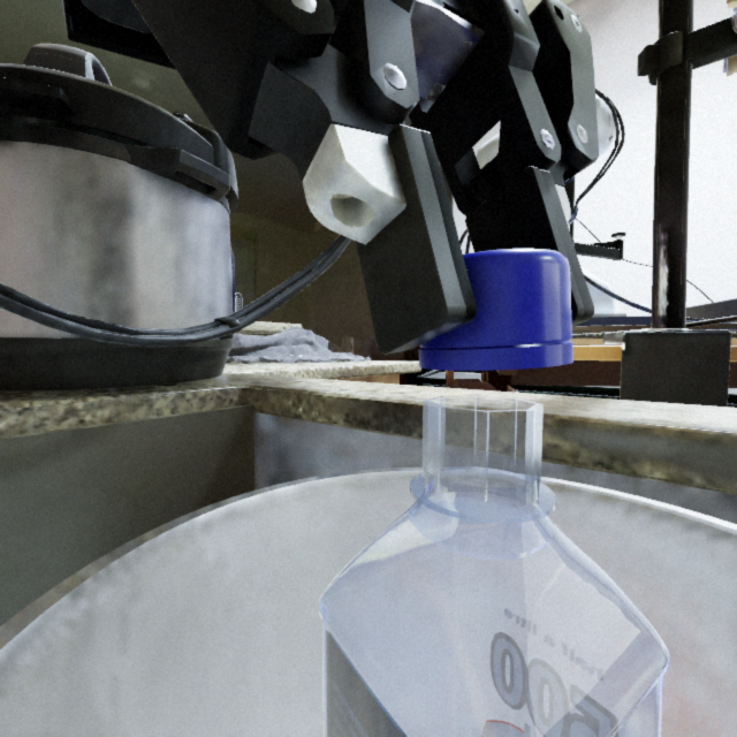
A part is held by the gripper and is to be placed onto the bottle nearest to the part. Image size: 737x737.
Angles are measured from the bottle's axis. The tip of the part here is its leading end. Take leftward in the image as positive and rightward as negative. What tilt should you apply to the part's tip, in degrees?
3°
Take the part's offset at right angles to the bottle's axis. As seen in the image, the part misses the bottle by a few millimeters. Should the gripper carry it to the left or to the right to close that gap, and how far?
To the left, 2.1 mm
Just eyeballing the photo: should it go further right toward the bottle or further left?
It should go further left.
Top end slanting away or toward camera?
toward
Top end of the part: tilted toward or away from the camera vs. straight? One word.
toward
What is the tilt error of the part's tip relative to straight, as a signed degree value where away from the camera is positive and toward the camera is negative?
+2°
